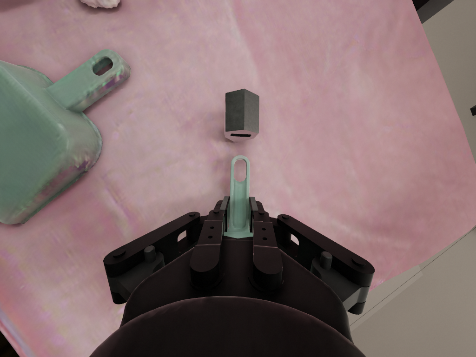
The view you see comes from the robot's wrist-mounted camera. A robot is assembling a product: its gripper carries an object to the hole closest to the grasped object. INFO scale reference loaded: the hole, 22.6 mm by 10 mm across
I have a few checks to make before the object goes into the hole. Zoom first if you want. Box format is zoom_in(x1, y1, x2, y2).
zoom_in(190, 100, 290, 200)
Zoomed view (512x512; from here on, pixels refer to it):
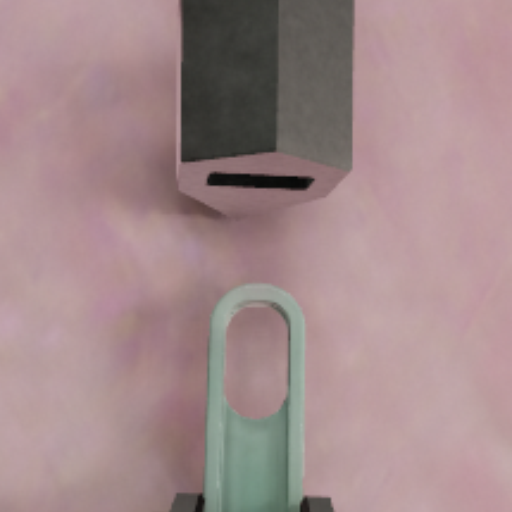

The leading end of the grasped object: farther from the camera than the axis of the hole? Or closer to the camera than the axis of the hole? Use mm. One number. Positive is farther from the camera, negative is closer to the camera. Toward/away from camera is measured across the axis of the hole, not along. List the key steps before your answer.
Leading end at (257,285), hole at (259,181)
Gap along the axis ≈ 21.8 mm
Pushed straight in, it lands at (258,185)
Its miss has a component of 4.5 px farther from the camera
Scale that way ≈ 1.31 px/mm
Offset = 4.5 / 1.31 = 3.4 mm
Answer: 3.4

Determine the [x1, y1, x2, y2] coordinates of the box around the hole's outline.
[205, 171, 316, 190]

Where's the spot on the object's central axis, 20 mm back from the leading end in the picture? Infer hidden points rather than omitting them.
(255,376)

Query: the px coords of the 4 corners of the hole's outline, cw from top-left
(209,171), (316,177), (306,190), (205,185)

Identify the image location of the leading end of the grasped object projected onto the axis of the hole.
(258,283)
